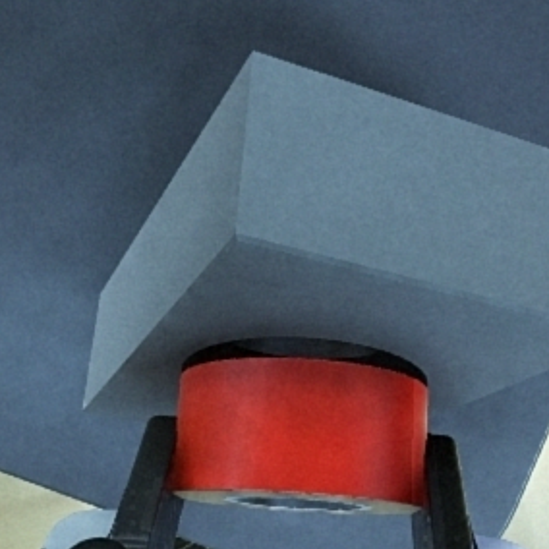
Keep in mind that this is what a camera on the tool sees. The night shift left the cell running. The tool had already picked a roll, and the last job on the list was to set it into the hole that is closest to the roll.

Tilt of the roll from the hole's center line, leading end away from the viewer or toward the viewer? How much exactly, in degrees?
6.3° toward
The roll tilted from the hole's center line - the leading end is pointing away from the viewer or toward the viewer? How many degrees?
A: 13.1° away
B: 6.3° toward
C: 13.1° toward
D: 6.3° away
B
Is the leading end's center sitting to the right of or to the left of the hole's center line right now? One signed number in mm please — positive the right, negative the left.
0.0
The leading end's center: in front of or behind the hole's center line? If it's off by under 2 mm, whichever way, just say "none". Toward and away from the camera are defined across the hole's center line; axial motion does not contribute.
In front
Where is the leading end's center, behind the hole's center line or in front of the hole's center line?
In front
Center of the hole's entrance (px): (303,381)
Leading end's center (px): (303,385)
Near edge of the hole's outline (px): (306,337)
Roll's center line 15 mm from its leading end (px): (299,457)
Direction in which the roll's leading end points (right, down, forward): [0.06, -0.96, 0.27]
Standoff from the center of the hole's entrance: 2.7 mm
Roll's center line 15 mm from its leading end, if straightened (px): (299,455)
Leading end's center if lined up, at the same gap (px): (302,392)
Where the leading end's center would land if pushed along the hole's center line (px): (304,373)
